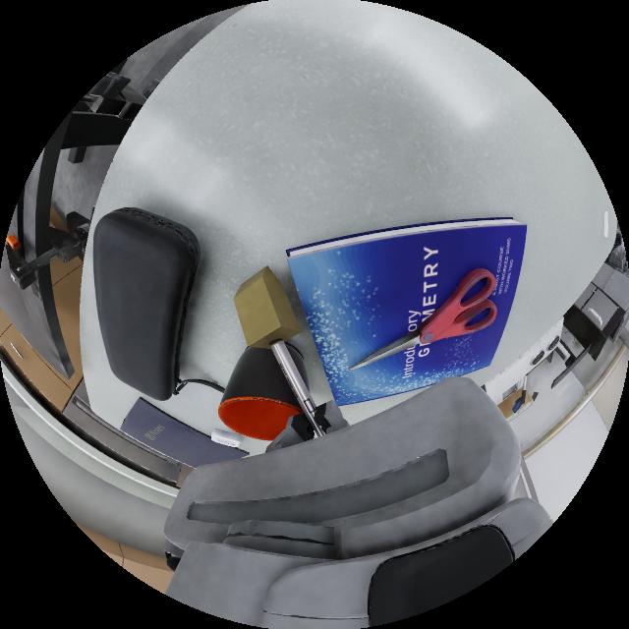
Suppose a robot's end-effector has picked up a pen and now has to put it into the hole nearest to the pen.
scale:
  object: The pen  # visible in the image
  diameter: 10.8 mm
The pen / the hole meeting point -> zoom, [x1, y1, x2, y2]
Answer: [230, 300, 330, 400]
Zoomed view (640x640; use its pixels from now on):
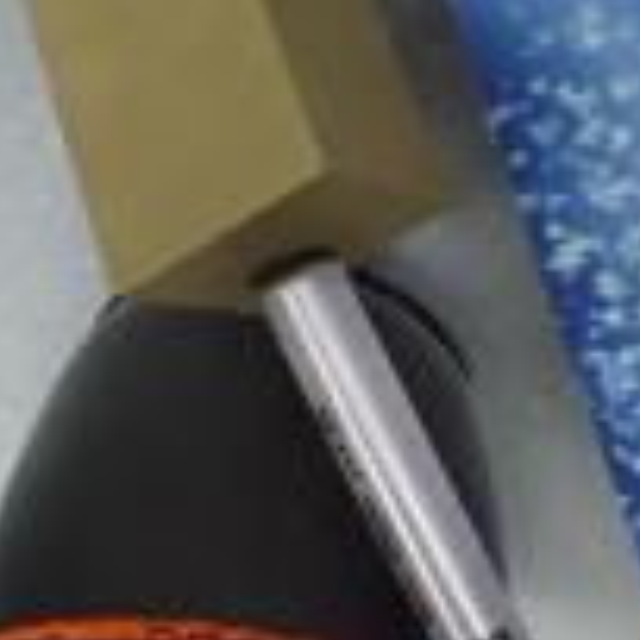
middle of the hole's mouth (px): (291, 269)
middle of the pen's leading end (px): (298, 276)
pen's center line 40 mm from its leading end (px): (446, 572)
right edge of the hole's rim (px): (336, 251)
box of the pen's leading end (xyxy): [258, 257, 337, 296]
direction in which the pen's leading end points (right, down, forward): [-0.45, -0.87, 0.18]
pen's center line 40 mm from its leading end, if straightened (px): (421, 584)
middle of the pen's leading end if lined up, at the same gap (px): (298, 288)
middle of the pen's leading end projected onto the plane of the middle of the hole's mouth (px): (290, 256)

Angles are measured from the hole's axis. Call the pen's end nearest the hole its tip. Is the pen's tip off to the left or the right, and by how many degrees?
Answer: The left, 5°

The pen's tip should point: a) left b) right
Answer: b

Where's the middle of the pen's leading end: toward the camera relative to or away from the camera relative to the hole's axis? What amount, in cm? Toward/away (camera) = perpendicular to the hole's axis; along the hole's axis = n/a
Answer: Unclear from this view: probably between 1.20 cm toward and 0.00 cm. I'd look again from closer, or from another side.

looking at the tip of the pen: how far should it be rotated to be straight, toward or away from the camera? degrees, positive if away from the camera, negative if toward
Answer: +10°
